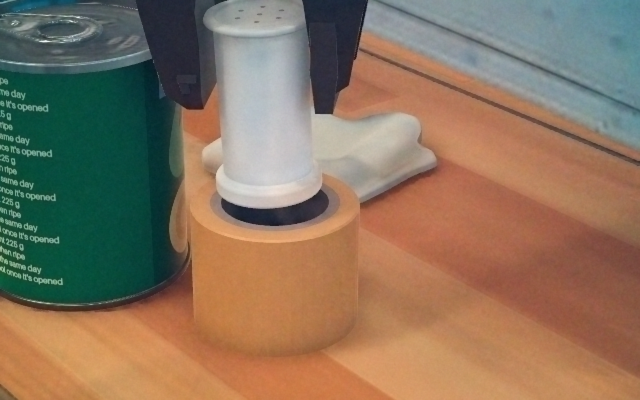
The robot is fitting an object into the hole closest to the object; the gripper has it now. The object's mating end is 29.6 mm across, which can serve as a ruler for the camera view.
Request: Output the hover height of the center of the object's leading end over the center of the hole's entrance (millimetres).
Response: 5
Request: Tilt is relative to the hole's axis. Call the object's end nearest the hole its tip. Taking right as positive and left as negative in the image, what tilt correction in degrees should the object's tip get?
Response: -3°
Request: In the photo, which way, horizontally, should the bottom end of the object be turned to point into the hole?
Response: Left
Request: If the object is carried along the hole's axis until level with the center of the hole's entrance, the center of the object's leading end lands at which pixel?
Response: (269, 204)
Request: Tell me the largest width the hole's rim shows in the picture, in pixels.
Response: 108
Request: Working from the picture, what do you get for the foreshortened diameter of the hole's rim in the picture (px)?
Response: 47
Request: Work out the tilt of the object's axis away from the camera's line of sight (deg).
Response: 65
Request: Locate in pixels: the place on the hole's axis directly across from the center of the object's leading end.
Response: (274, 183)
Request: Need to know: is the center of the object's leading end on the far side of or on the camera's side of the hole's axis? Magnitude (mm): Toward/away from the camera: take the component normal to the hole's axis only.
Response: 2 mm to the camera's side
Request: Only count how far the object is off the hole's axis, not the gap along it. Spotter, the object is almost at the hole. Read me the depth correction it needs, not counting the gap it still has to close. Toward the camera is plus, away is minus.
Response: -2 mm
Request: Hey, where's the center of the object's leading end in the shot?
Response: (269, 186)
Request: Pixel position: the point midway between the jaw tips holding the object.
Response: (263, 94)
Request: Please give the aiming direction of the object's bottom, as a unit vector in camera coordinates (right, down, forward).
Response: [0.04, 0.90, 0.43]
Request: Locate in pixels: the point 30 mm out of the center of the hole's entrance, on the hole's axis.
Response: (274, 102)
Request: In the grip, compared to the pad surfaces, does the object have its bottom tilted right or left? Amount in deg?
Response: 0°
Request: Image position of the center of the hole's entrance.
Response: (275, 201)
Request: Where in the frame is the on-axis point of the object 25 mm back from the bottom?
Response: (264, 103)
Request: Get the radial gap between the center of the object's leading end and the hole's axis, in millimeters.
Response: 2
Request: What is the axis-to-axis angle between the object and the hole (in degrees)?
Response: 3
